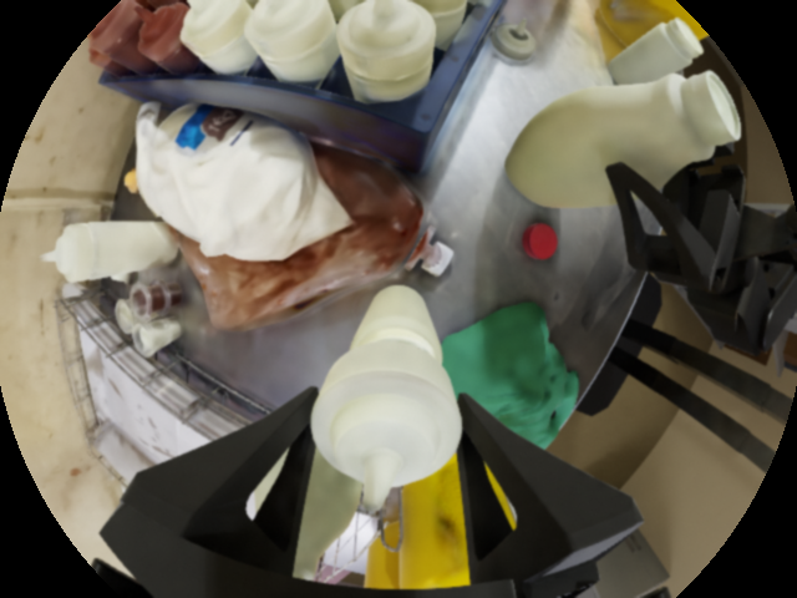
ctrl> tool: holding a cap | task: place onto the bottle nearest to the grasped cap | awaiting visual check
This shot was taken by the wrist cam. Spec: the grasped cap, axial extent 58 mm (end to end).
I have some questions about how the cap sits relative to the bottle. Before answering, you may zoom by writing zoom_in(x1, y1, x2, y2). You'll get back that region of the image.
zoom_in(190, 170, 500, 480)
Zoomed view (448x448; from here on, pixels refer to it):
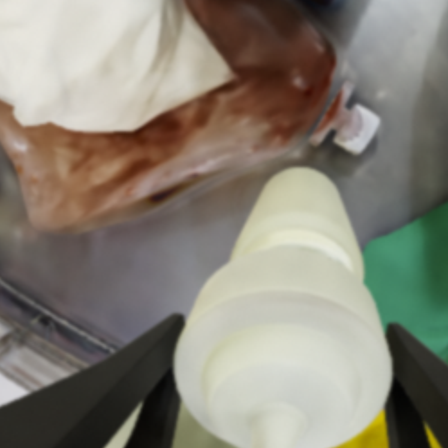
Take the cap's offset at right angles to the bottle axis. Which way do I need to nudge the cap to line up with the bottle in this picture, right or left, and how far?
Right, 2.4 mm
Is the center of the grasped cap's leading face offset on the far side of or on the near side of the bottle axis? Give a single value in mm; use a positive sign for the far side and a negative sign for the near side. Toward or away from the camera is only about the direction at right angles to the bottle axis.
-7.4
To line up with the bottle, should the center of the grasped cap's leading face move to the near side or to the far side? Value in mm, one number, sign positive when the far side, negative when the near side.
7.4
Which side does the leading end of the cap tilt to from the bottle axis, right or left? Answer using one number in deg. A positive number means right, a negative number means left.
0
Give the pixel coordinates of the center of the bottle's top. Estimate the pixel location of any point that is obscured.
(294,306)
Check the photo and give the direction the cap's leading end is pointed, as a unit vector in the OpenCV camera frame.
[0.00, -0.20, 0.98]
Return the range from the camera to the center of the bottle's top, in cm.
15.0 cm
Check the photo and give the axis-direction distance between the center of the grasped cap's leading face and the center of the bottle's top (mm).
31.7
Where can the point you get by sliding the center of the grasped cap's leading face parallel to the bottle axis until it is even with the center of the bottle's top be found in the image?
(289,288)
